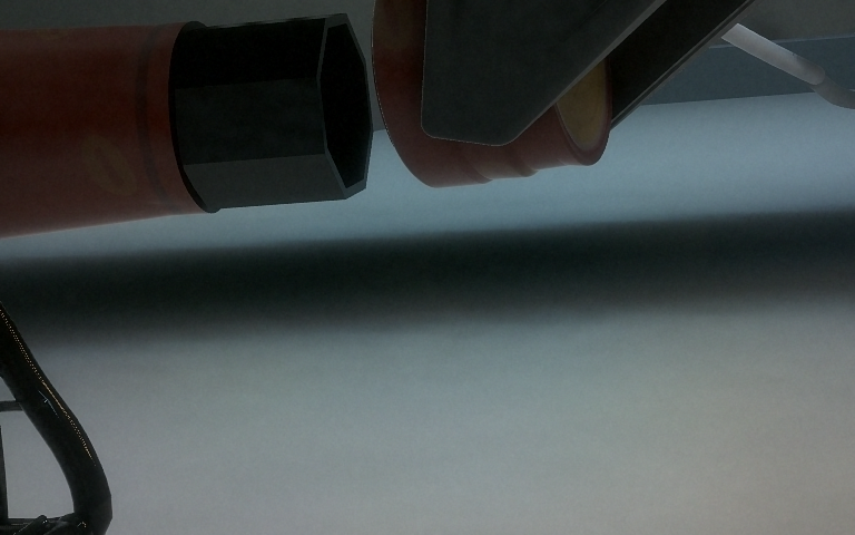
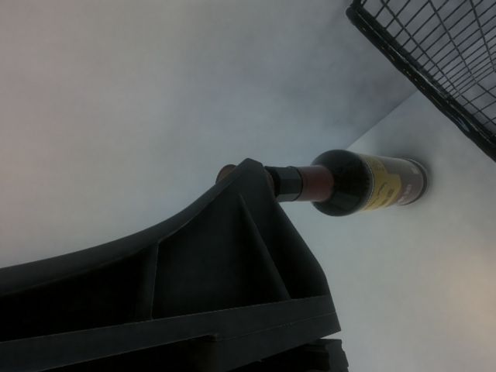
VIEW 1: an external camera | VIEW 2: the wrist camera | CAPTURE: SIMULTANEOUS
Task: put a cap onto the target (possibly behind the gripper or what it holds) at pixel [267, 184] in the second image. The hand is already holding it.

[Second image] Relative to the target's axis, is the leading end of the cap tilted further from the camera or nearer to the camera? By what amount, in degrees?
Further, 7°
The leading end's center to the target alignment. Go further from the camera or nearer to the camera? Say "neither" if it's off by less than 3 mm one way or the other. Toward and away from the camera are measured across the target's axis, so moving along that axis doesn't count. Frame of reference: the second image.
neither
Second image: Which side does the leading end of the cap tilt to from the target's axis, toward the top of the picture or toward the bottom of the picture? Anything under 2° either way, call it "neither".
neither
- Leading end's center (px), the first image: (410, 76)
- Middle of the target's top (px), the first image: (346, 105)
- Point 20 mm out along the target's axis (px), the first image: (485, 93)
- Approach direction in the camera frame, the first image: [-0.97, 0.06, 0.25]
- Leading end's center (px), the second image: (257, 189)
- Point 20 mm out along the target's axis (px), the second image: (244, 184)
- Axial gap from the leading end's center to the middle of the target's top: 0.91 cm
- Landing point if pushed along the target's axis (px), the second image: (268, 189)
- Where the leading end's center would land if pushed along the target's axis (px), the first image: (347, 82)
